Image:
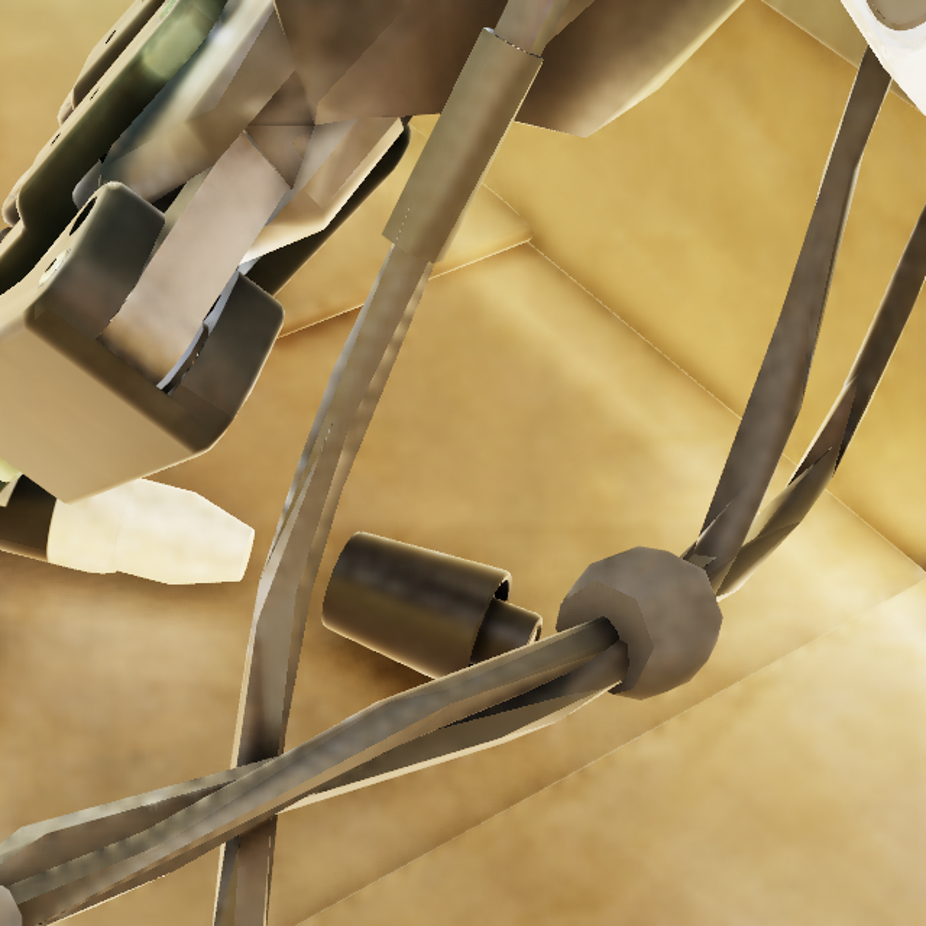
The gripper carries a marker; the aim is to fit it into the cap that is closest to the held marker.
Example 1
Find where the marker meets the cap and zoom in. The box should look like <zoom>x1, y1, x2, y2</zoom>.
<zoom>0, 330, 470, 800</zoom>
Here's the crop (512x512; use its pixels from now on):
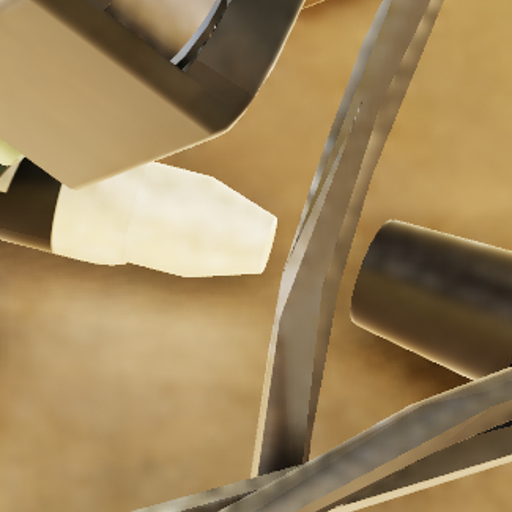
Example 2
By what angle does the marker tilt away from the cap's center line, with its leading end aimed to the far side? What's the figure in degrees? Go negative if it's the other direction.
9
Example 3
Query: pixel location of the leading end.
(268, 245)
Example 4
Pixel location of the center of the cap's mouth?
(374, 271)
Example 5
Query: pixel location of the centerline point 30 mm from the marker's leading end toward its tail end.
(61, 191)
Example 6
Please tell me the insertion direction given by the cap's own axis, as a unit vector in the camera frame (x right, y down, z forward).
[0.92, 0.33, -0.20]
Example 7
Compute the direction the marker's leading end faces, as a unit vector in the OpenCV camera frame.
[0.97, 0.25, -0.04]
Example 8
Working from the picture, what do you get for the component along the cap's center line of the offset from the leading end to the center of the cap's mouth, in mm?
15.8 mm
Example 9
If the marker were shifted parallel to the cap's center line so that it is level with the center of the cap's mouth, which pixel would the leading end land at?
(372, 283)
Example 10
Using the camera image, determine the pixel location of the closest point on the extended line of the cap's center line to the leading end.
(269, 233)
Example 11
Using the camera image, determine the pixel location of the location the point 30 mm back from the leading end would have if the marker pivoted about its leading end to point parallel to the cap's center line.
(75, 174)
